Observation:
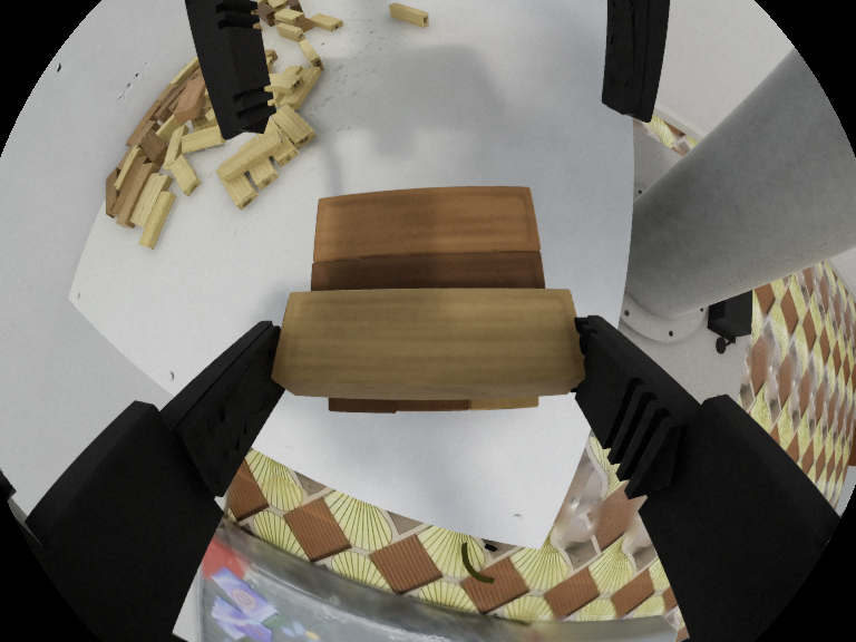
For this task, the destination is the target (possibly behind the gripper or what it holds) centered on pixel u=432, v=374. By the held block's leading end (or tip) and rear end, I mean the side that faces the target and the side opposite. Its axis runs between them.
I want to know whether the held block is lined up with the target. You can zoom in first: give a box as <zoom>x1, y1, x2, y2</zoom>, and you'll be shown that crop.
<zoom>180, 160, 600, 580</zoom>
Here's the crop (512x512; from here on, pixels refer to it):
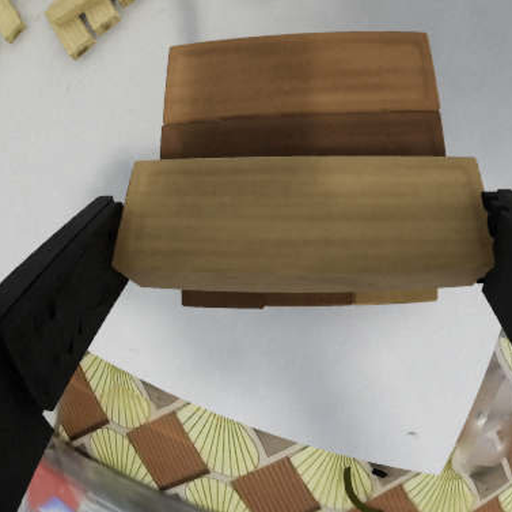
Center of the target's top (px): [308, 260]
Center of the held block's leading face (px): [305, 239]
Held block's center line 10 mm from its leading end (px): [304, 217]
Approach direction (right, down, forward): [0.04, 0.15, 0.99]
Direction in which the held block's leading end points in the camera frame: [0.03, 0.48, 0.88]

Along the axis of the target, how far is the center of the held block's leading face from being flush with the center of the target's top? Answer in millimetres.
Hard to tell when looking along the axis: probably 17 to 28 mm. A side view would help.
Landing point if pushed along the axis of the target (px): [307, 242]
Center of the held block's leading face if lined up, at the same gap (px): [306, 262]

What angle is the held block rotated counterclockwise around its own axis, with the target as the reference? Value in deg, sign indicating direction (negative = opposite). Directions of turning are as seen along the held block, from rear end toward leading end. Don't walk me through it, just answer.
-1

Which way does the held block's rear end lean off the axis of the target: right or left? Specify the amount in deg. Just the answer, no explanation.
1 degree right

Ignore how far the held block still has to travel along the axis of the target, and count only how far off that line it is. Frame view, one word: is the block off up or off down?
up

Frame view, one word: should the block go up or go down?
down

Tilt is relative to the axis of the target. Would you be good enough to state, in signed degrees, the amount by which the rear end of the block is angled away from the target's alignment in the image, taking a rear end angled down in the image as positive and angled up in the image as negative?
-20°

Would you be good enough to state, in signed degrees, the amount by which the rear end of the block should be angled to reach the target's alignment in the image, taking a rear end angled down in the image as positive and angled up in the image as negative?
+20°
